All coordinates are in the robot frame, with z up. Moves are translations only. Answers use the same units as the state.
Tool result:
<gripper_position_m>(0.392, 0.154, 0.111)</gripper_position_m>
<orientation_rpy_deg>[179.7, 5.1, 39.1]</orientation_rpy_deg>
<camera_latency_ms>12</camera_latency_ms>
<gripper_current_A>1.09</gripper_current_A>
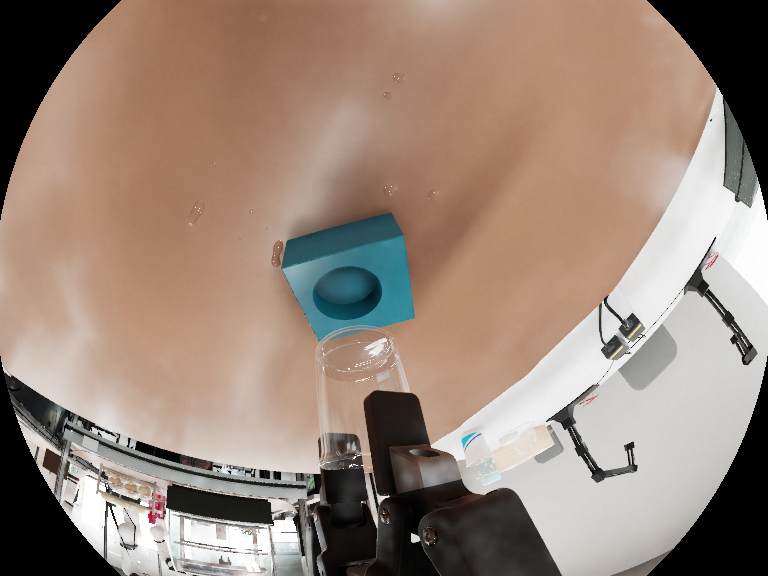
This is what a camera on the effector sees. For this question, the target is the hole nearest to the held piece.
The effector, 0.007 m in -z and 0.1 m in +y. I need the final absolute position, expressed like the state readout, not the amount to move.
(0.392, 0.254, 0.104)
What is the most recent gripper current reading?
1.09 A
